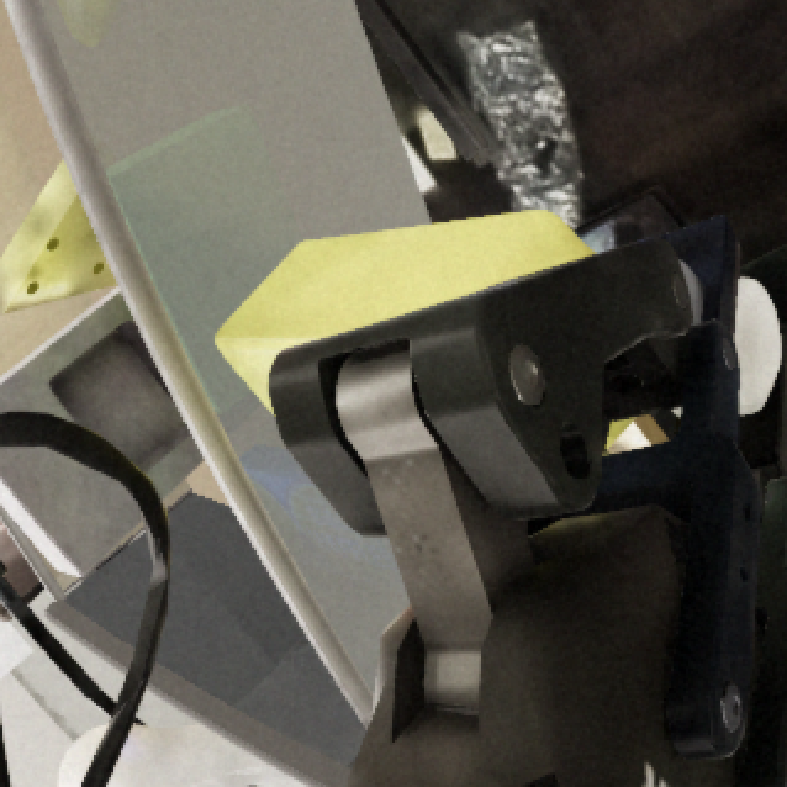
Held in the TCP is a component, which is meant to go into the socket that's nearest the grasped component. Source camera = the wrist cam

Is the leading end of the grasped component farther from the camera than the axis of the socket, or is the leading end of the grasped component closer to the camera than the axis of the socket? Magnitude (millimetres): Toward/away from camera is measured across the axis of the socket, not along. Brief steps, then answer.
Leading end at [307, 350], socket at [129, 402]
Gap along the axis ≈ 116.5 mm
Pushed straight in, it lands at [145, 392]
Its miss has a component of 17.8 px farther from the camera
Scale that way ≈ 2.35 px/mm
Offset = 17.8 / 2.35 = 7.6 mm
Answer: 7.6 mm farther
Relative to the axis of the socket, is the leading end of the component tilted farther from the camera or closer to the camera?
Closer
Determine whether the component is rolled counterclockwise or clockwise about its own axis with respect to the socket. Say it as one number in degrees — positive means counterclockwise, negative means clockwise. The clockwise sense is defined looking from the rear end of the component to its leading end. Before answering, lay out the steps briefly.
Across its leading end, its midline runs from [256, 284] to [354, 410]
Matched to the socket, that would run from [263, 277] to [348, 417]
So it's rolled about 7° counterclockwise
Answer: 7
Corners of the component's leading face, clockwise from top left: [302, 234], [392, 358], [313, 465], [207, 339]
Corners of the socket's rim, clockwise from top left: [45, 383], [129, 315], [207, 418], [130, 491]
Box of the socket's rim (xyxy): [45, 315, 207, 491]
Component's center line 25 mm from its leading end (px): [365, 351]
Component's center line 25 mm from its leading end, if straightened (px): [359, 336]
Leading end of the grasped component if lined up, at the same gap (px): [287, 364]
